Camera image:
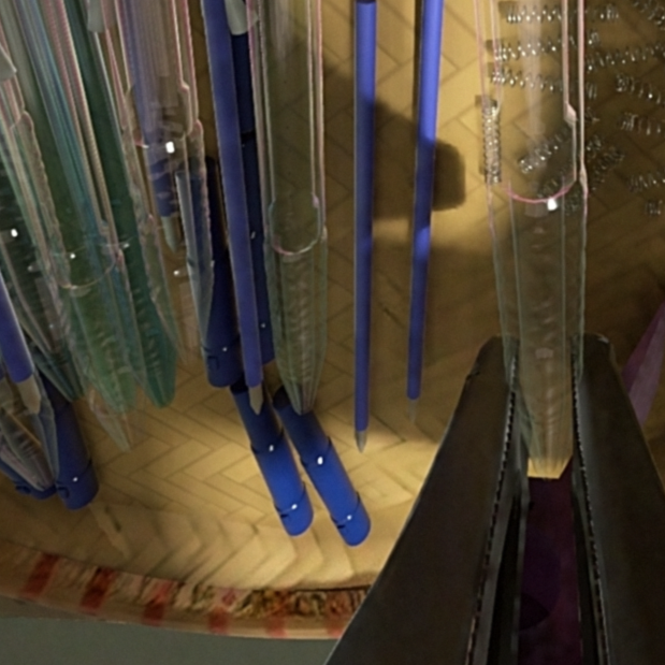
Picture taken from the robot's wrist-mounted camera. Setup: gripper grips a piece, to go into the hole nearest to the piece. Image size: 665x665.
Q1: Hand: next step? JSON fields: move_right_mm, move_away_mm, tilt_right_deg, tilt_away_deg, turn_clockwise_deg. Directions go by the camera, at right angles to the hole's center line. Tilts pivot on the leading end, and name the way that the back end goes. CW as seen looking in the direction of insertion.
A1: {"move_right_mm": -2.9, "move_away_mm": -9.2, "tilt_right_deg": 3, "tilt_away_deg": -1, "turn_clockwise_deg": 0}

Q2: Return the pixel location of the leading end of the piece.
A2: (548, 464)

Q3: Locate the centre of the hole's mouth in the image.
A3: (520, 573)

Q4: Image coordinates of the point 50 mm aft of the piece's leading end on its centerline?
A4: (539, 181)

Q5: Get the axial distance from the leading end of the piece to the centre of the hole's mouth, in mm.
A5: 7.0 mm

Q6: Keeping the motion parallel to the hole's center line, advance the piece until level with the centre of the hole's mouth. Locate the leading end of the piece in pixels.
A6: (546, 492)

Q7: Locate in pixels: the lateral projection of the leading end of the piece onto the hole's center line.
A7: (521, 545)

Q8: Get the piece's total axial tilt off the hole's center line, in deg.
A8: 3.4°
